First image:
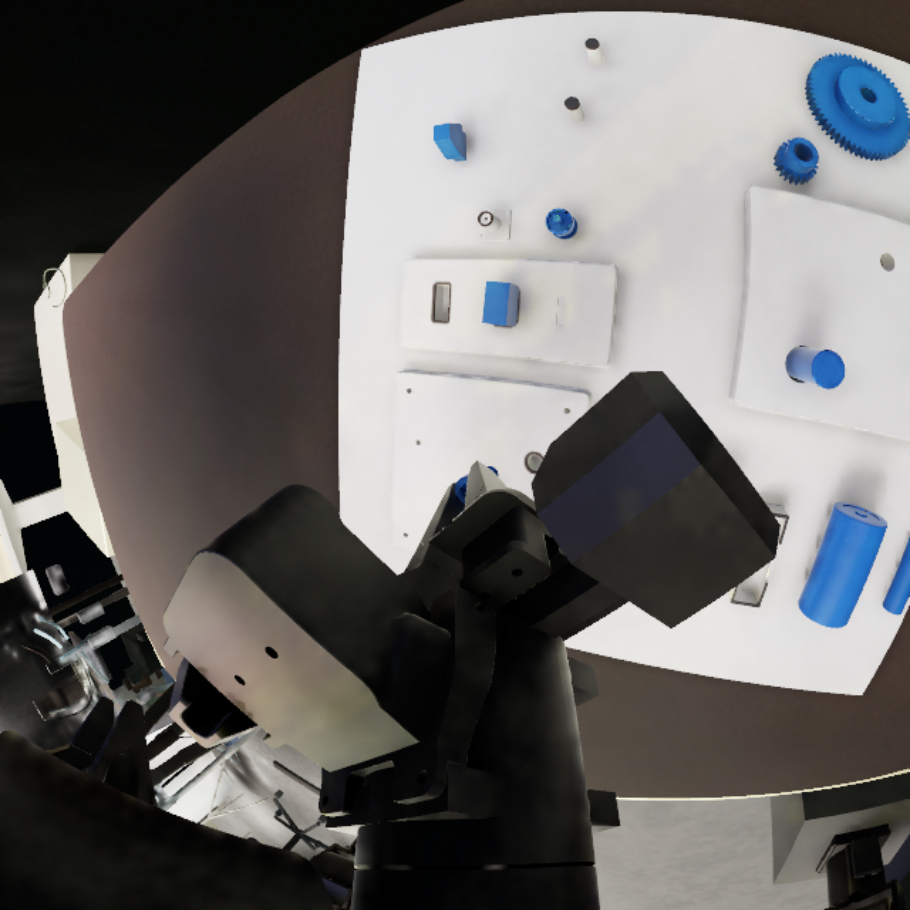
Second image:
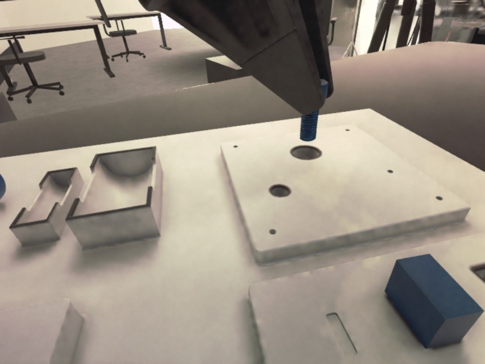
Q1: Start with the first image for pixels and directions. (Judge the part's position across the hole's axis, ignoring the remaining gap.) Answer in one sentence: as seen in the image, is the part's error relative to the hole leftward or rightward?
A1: Its error is leftward.
